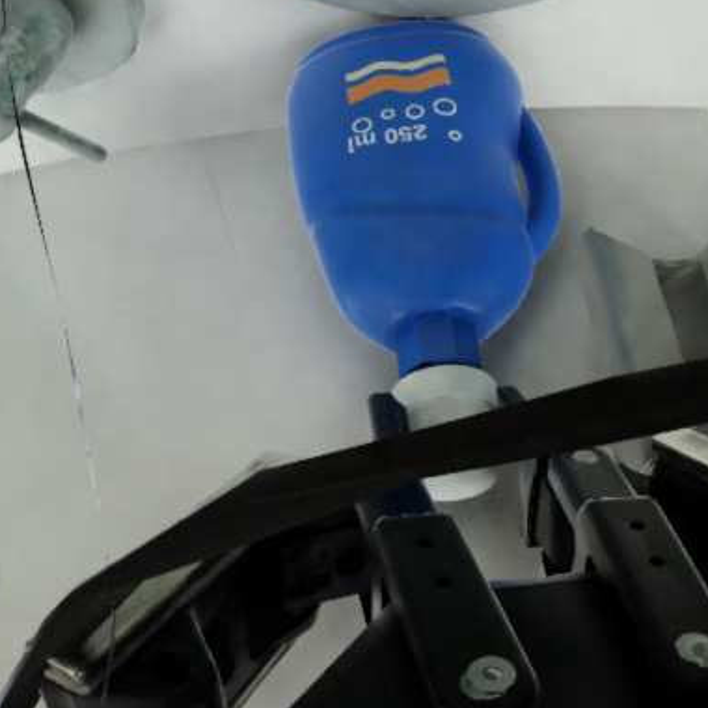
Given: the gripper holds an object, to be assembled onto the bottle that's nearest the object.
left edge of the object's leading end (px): x=389, y=400
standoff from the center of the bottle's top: 1.5 mm
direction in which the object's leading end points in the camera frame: [-0.03, -0.86, 0.51]
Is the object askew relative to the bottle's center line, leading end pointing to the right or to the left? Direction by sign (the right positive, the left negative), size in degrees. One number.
0
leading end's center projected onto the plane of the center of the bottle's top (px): x=442, y=387
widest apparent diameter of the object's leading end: 106 px
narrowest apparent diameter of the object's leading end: 55 px
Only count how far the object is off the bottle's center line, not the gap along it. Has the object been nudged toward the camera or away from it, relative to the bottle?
Away from it
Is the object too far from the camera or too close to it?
Too far from the camera, by 4.0 mm.
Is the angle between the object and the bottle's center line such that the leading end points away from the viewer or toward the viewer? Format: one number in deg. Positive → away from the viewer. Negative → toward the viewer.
4
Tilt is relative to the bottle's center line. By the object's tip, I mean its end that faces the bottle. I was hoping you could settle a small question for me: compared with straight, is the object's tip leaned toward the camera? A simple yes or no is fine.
No
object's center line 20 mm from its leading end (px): x=453, y=470
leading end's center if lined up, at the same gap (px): x=441, y=385
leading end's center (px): x=443, y=392
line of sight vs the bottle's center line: 62°
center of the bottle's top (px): x=440, y=379
